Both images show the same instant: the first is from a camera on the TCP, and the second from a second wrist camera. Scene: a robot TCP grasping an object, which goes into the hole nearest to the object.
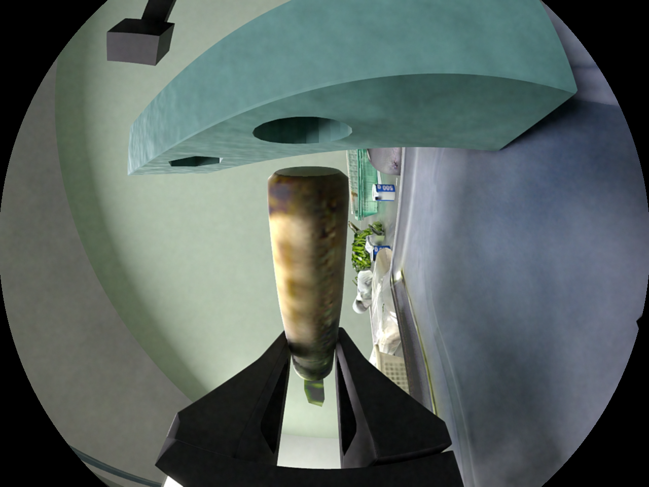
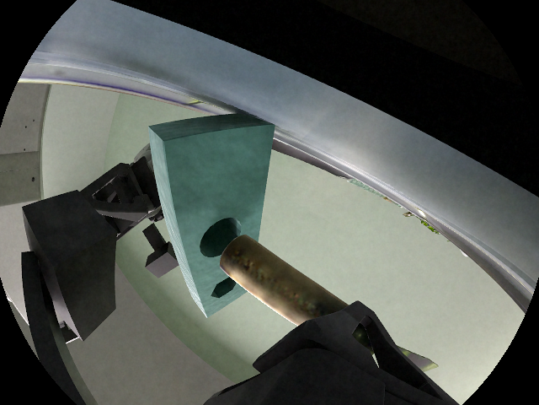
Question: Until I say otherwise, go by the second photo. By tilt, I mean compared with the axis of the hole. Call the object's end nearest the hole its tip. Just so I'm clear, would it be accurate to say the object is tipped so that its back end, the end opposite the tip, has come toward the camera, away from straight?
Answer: No
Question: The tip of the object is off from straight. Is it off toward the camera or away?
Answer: toward
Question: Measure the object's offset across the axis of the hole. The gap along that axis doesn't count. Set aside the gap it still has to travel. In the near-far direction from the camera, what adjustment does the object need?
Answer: Move it farther from the camera.
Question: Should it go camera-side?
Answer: No.
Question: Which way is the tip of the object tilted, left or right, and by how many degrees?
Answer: Left, 8 degrees
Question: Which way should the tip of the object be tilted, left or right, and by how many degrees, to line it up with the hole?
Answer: Right, 8 degrees
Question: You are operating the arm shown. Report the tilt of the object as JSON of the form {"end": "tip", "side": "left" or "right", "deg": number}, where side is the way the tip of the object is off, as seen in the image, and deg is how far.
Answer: {"end": "tip", "side": "left", "deg": 8}
